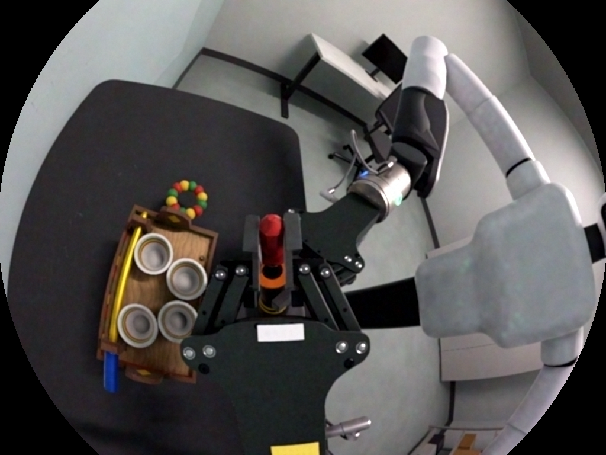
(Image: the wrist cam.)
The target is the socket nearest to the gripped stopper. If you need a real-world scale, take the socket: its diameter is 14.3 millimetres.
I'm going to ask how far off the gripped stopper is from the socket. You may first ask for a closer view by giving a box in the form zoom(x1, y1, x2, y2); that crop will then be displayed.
zoom(230, 180, 360, 310)
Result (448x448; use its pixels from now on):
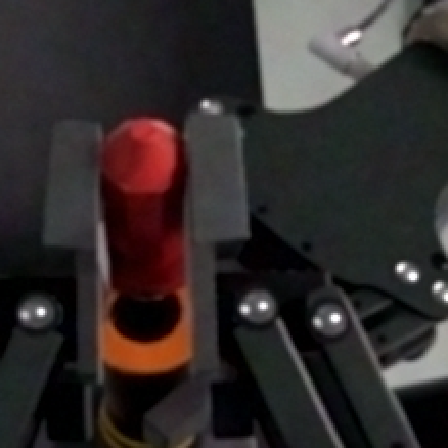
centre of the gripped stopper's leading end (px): (146, 272)
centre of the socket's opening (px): (143, 310)
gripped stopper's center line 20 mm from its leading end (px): (145, 220)
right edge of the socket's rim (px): (180, 308)
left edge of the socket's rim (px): (106, 311)
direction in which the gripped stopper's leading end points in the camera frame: [-0.11, 0.57, 0.81]
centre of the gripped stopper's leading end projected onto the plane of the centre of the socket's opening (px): (147, 294)

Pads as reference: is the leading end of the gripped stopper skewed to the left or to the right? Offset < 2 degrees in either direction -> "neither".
neither

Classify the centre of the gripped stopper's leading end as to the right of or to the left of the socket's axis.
right

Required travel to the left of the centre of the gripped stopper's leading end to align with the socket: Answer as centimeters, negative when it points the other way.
0.1

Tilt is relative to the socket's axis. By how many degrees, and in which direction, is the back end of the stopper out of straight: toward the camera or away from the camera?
7°, toward the camera

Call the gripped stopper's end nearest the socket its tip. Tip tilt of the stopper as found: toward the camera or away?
As found, the tip is tilted 7° away from the camera.

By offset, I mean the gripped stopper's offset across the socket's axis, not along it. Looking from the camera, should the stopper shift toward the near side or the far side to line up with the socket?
Near side

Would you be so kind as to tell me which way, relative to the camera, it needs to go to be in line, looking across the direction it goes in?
Toward the camera
